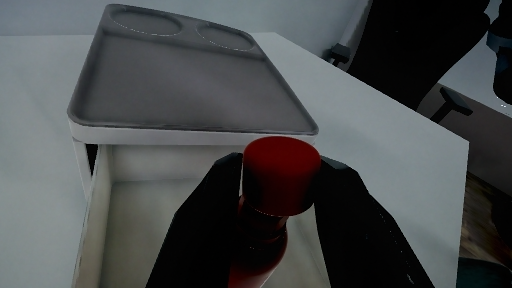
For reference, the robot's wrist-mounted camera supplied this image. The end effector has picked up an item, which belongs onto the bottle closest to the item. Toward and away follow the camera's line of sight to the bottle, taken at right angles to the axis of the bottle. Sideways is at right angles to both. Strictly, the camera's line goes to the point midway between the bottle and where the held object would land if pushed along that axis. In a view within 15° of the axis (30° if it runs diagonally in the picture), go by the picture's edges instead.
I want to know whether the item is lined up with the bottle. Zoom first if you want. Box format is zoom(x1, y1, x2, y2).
zoom(200, 148, 340, 288)
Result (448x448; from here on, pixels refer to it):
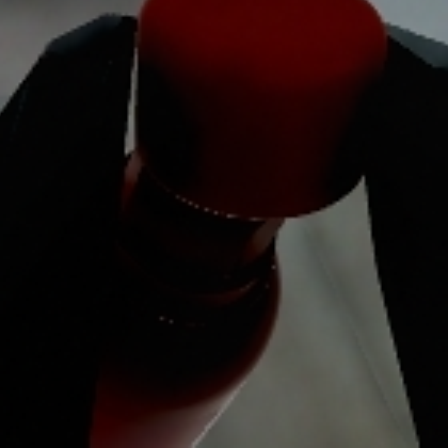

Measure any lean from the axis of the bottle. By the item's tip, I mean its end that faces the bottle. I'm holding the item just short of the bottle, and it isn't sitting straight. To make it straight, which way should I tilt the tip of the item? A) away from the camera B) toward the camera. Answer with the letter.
A

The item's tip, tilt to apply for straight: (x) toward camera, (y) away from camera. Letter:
y

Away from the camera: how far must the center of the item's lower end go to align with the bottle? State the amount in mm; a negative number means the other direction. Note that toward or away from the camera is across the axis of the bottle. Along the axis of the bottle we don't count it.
5.5

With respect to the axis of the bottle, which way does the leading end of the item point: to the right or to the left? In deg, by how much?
right, 19°

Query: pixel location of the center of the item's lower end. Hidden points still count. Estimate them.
[249, 140]

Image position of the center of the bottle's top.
[225, 150]

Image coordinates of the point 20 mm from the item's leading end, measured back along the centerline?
[263, 6]

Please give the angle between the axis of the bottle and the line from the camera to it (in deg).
43°

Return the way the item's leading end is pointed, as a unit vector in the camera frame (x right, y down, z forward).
[-0.04, 0.90, 0.43]

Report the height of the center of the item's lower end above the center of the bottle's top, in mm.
9.7 mm

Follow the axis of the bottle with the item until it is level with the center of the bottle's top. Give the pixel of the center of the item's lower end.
[226, 183]

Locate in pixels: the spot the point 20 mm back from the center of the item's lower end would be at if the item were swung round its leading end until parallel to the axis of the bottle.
[308, 35]
